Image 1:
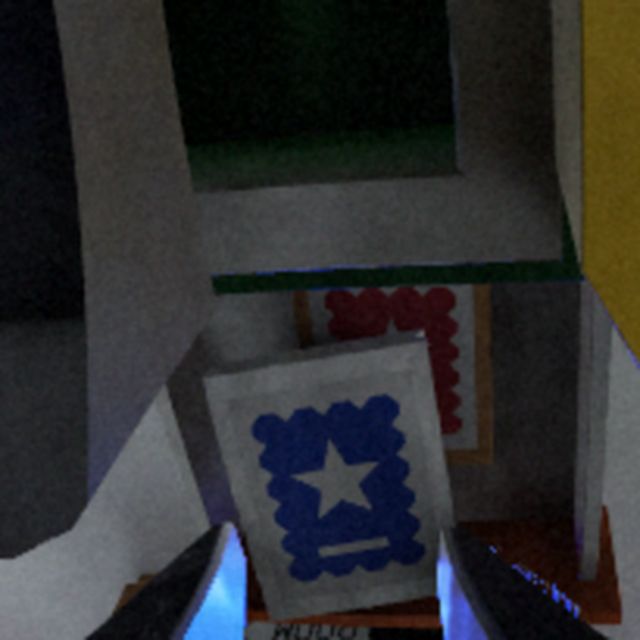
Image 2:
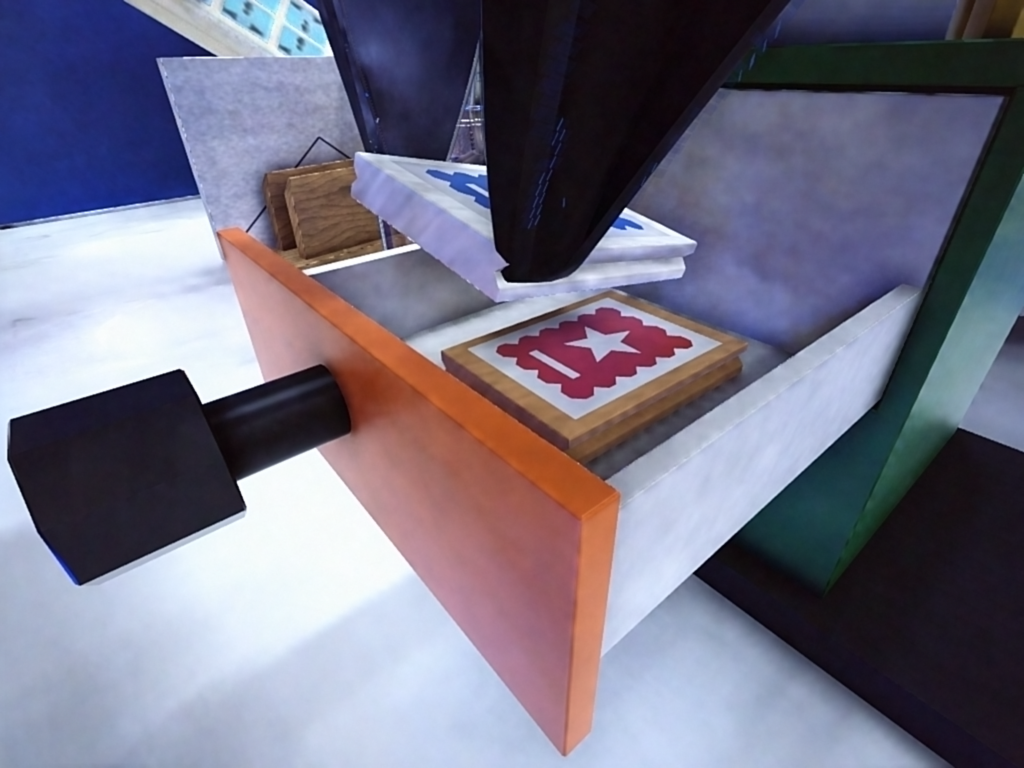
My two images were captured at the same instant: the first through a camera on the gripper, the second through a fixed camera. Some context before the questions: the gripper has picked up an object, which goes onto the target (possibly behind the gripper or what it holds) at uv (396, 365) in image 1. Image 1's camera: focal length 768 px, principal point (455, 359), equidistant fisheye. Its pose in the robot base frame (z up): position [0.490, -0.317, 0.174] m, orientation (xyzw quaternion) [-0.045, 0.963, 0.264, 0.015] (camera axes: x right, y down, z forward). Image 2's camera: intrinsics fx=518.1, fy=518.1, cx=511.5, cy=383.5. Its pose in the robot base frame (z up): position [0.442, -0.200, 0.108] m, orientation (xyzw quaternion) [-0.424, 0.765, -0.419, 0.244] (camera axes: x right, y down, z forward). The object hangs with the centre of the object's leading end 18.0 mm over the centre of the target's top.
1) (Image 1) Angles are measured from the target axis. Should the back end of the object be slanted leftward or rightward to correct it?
It should be slanted leftward.
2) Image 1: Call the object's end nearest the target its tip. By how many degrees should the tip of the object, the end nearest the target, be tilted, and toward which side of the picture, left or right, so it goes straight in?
7° to the right
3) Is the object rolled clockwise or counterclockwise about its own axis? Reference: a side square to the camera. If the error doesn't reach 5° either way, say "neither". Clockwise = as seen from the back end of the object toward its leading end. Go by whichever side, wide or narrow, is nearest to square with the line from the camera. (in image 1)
Counterclockwise
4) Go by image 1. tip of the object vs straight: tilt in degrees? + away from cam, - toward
+16°
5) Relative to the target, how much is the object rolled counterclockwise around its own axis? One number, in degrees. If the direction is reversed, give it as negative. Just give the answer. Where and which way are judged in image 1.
+6
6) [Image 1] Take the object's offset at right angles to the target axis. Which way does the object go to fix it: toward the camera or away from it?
Toward the camera, 10.4 mm.
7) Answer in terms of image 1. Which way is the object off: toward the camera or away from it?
Away from the camera, 10.4 mm.
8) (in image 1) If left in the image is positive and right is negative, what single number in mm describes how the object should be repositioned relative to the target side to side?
-4.2 mm
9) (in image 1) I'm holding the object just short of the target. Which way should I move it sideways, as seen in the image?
Right.
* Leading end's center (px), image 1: (341, 475)
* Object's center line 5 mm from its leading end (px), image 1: (341, 490)
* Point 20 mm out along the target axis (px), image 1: (380, 438)
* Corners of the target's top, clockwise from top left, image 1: (287, 248), (493, 246), (493, 466), (318, 463)
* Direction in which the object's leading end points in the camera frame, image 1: [-0.13, -0.30, 0.95]
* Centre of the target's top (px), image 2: (595, 346)
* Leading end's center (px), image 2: (528, 240)
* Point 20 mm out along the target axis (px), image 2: (604, 226)
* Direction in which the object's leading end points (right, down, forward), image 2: [-0.27, 0.81, 0.52]
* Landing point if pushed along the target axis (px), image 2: (528, 347)
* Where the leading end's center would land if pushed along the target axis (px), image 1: (359, 409)
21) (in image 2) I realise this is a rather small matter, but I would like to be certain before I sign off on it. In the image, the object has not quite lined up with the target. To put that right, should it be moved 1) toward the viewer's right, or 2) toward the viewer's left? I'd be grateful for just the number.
1
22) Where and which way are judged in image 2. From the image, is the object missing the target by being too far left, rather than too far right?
Yes
